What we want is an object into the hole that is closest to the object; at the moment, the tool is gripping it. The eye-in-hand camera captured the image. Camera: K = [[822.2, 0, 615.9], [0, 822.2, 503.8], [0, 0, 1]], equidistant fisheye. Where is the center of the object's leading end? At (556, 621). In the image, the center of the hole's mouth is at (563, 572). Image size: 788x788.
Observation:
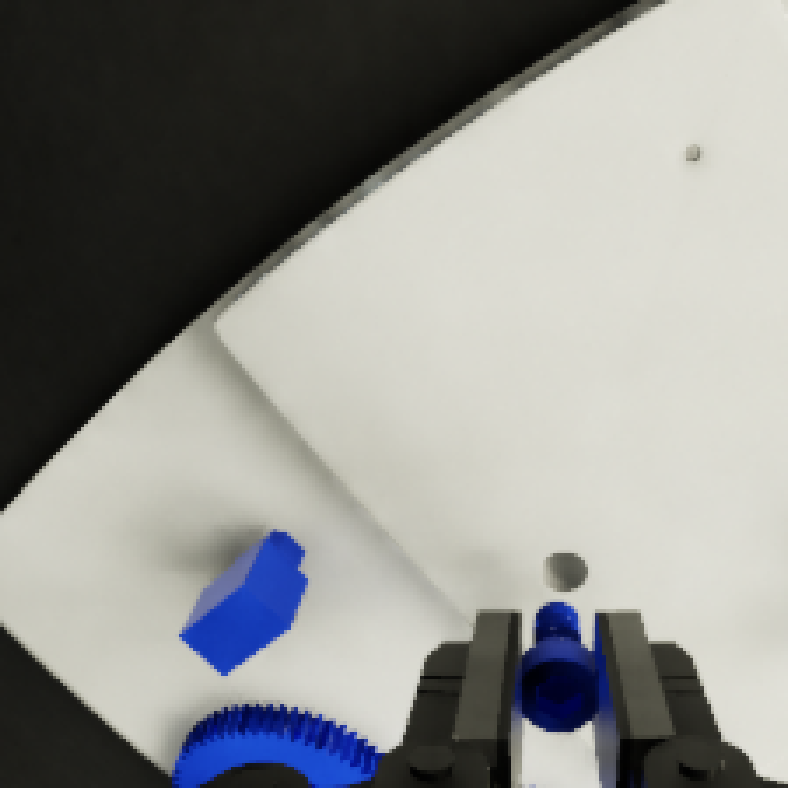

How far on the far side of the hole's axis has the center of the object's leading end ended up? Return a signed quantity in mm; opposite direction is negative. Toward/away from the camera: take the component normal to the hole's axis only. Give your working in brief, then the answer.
Leading end at (556, 621), hole at (563, 572)
Gap along the axis ≈ 10.8 mm
Pushed straight in, it lands at (555, 586)
Its miss has a component of 13.6 px farther from the camera
Scale that way ≈ 4.33 px/mm
Offset = 13.6 / 4.33 = 3.1 mm
Answer: 3.1
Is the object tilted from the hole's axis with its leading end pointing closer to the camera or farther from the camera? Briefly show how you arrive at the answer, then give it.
If it were straight, the object would be seen about 38° from end-on
It's seen about 23° from end-on
Its tail end leans 38 - 23 = 15° closer to the camera, so its leading end points farther from the camera
Answer: Farther
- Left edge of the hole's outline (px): (539, 573)
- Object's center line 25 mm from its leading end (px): (558, 687)
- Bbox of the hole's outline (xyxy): [539, 552, 587, 592]
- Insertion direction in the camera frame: [-0.08, -0.50, 0.86]
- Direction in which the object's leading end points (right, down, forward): [-0.08, -0.26, 0.96]
